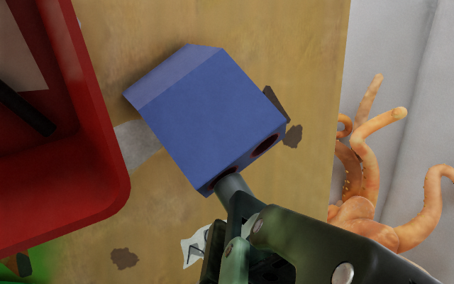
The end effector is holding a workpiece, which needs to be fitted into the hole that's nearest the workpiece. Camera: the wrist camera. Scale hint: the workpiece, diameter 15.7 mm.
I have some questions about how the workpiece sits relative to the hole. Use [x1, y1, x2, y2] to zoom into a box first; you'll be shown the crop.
[170, 130, 270, 230]
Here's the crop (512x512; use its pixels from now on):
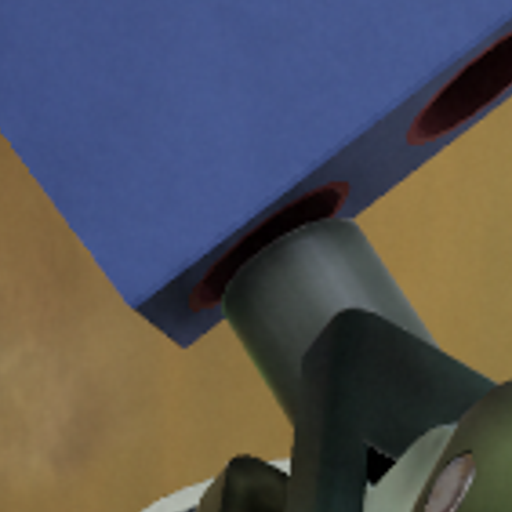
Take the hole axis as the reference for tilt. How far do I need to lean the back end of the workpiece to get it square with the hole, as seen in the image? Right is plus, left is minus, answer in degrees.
5°
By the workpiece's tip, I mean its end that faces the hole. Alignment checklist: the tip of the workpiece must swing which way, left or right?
left
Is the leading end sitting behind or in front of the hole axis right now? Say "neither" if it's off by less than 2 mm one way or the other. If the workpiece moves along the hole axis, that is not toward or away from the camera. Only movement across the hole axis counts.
neither
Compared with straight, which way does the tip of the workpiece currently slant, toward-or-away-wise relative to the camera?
Away from the camera
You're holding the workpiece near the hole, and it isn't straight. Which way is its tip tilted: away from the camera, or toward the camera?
away
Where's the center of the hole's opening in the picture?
(269, 246)
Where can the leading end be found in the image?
(284, 258)
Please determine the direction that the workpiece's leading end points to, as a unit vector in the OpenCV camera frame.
[-0.52, -0.76, 0.39]
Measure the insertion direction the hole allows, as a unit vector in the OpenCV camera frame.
[-0.60, -0.74, 0.30]
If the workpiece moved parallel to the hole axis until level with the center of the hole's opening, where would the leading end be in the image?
(273, 244)
